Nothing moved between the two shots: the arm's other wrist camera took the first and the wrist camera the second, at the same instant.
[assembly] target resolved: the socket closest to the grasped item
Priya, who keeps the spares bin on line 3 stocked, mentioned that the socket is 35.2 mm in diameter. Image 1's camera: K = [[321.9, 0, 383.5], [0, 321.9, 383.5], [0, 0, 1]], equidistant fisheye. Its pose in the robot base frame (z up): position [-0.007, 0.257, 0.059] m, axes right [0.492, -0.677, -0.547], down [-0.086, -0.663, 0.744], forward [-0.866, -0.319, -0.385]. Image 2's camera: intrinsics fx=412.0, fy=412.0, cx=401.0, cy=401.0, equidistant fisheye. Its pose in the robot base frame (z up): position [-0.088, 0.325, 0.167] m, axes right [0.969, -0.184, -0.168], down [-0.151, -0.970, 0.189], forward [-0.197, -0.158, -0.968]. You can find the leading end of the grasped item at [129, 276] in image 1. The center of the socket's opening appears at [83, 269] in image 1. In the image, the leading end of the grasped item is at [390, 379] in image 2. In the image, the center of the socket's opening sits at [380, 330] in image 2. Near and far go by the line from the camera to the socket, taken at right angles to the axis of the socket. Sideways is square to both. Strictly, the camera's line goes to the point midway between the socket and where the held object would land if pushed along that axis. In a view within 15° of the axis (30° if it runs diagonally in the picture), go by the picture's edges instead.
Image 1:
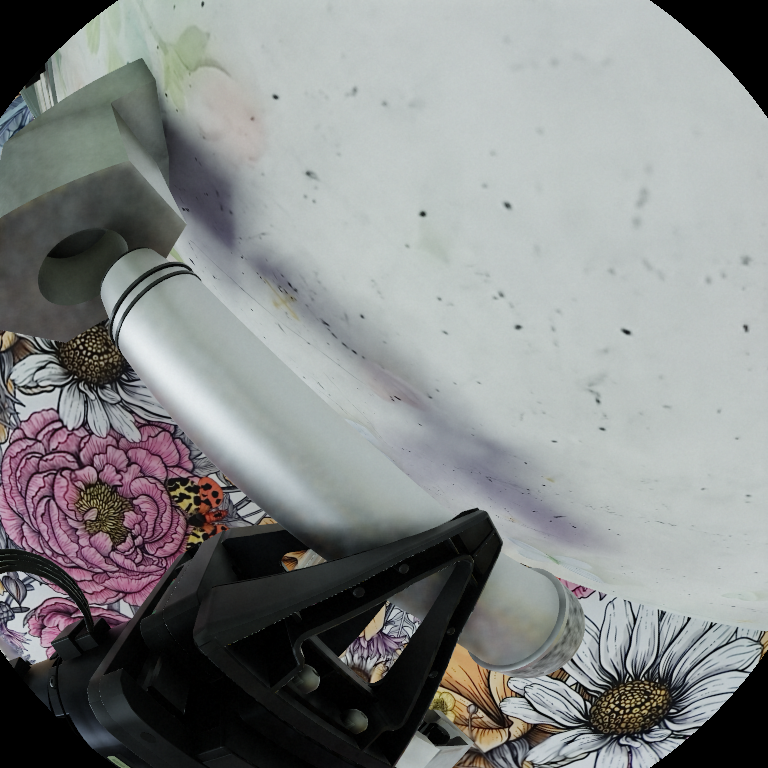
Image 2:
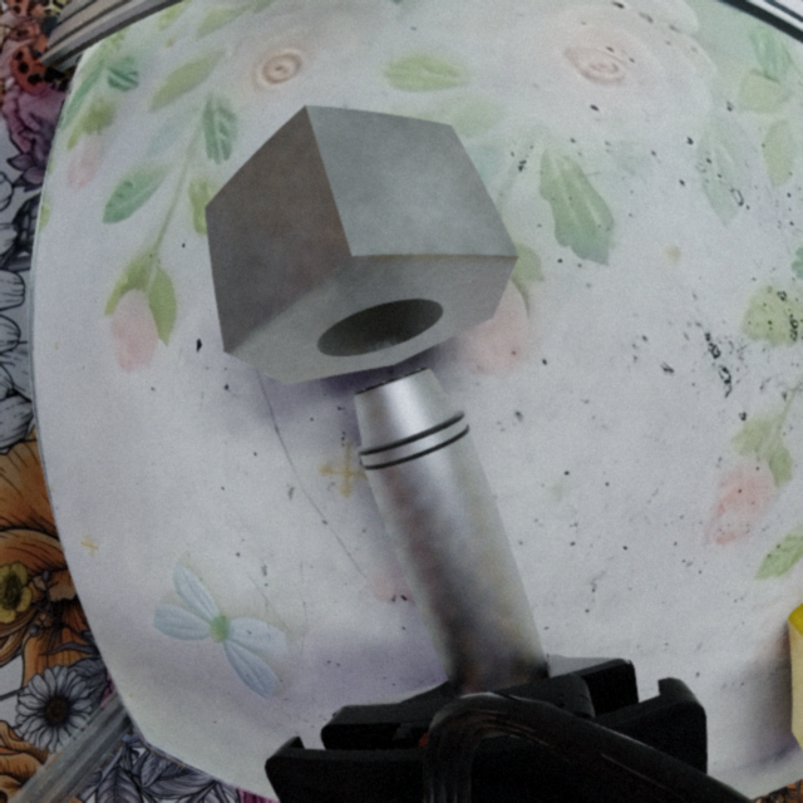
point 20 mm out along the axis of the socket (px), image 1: [97, 314]
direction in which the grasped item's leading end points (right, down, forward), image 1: [-0.71, -0.69, -0.13]
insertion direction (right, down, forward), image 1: [-0.57, -0.82, -0.04]
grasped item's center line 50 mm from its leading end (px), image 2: [446, 530]
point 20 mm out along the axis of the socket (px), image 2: [403, 400]
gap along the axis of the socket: 11 mm
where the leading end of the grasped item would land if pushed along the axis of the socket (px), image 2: [380, 347]
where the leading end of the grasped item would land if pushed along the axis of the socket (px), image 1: [121, 255]
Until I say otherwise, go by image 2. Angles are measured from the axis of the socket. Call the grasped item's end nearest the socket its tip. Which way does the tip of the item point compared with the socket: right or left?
Left
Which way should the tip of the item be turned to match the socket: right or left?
Right
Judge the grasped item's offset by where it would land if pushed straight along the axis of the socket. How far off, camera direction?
15 mm too far from the camera.
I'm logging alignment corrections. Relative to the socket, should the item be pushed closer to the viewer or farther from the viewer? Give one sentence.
It should be pushed closer to the viewer.
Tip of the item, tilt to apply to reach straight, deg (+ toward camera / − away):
-11°
